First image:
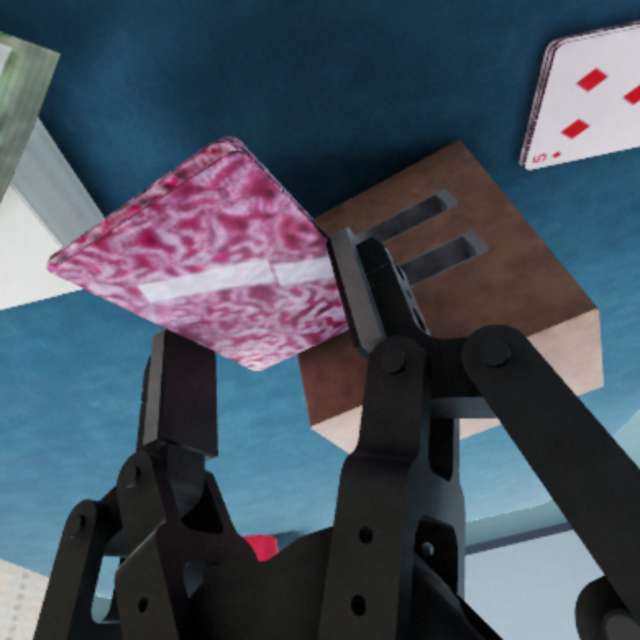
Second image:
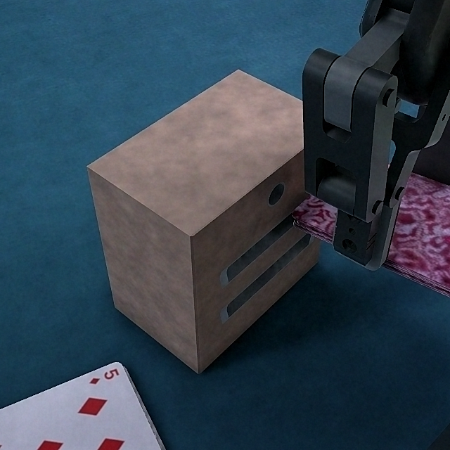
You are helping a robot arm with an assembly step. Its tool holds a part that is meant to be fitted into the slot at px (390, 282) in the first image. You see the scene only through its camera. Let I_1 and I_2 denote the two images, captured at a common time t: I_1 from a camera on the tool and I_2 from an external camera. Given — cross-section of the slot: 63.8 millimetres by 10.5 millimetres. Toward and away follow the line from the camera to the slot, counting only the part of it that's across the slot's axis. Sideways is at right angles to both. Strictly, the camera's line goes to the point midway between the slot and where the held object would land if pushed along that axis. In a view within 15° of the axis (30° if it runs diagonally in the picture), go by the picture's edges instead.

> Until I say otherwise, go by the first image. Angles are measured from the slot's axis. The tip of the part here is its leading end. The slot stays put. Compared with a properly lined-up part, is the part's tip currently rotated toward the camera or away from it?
The tip is rotated 5.0° away from the camera.
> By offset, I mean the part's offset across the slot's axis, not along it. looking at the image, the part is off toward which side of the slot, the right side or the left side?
the left side
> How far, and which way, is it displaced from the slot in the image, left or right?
33.3 mm left
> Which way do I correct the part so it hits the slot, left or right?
right
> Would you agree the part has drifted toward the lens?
Yes
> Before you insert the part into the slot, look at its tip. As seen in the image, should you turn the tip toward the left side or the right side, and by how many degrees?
The left side, 5.0 degrees
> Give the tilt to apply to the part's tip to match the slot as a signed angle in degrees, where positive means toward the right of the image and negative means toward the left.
-5.0°
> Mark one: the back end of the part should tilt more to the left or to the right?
right
